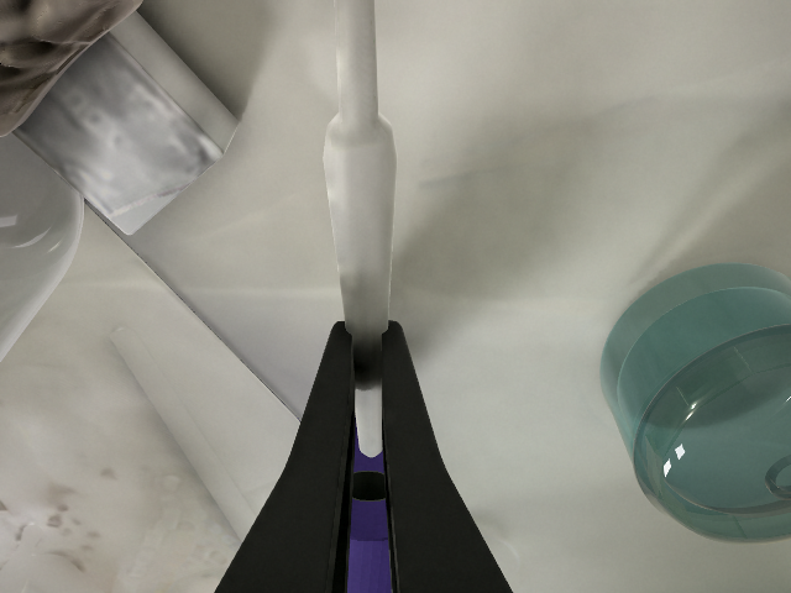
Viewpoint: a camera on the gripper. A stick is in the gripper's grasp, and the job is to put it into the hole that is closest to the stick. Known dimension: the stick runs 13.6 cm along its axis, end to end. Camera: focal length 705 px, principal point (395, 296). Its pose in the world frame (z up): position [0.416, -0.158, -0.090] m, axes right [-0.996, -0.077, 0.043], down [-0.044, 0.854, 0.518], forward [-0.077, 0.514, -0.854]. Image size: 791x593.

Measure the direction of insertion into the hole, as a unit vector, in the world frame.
[0.00, 1.00, 0.00]
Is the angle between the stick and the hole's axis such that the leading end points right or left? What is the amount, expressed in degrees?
Right, 3°
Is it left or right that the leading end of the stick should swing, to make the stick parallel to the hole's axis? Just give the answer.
Left
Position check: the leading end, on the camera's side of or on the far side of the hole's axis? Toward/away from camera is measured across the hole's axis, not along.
Camera's side
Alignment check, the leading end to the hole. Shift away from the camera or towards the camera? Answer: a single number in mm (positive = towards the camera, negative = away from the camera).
-1.8
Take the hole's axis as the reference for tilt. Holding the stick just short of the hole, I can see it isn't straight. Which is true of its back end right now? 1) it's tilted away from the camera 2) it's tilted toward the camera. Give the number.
2
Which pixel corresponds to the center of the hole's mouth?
(368, 485)
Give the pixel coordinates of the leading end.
(371, 452)
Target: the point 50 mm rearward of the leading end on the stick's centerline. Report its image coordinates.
(367, 328)
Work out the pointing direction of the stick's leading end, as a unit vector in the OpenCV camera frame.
[-0.01, 0.62, 0.79]
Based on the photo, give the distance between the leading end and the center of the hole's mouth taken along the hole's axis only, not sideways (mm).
12.6 mm
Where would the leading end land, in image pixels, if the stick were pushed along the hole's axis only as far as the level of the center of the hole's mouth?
(368, 491)
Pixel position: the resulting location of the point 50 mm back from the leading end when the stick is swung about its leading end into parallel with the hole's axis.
(386, 265)
